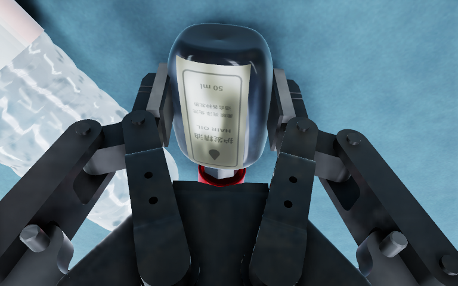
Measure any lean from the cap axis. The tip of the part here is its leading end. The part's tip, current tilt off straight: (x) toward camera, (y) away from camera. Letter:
y
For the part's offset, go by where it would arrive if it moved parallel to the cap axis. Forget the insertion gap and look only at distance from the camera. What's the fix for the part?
Move it toward the camera.
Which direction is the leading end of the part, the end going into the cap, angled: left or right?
right
